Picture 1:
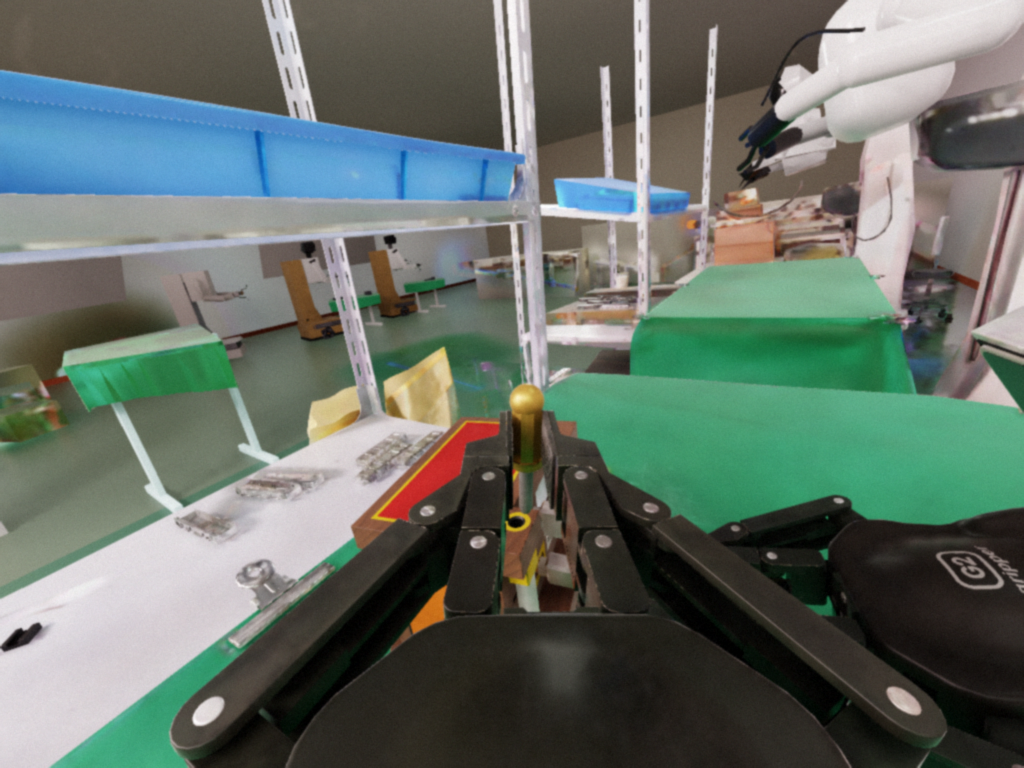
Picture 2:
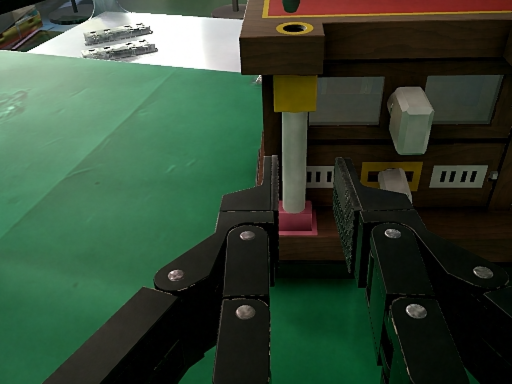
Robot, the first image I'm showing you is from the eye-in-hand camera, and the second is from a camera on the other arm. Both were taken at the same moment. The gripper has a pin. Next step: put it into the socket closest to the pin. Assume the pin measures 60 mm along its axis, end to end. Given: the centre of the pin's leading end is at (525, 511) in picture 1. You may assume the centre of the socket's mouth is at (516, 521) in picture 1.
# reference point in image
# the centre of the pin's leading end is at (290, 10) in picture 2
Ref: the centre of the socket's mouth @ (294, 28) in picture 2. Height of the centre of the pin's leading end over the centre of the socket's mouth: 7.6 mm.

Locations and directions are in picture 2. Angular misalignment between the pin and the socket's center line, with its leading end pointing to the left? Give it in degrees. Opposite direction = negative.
3
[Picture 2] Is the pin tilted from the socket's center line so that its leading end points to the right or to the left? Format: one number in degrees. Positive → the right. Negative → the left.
-3
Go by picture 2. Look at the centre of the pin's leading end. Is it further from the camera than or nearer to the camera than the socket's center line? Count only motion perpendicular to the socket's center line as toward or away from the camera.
Nearer
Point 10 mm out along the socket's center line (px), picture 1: (513, 503)
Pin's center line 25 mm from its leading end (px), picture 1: (526, 462)
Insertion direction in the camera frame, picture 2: [0.04, 0.79, 0.61]
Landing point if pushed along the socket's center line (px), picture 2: (290, 33)
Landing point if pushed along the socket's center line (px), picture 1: (527, 525)
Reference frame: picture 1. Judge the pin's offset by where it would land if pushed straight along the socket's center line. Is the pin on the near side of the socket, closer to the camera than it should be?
Yes
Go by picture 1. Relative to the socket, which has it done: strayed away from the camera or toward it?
toward
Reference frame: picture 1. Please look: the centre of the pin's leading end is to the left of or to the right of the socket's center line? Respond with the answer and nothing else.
Right
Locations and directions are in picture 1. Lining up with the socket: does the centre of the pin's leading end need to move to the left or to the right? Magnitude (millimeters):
4.7 mm left
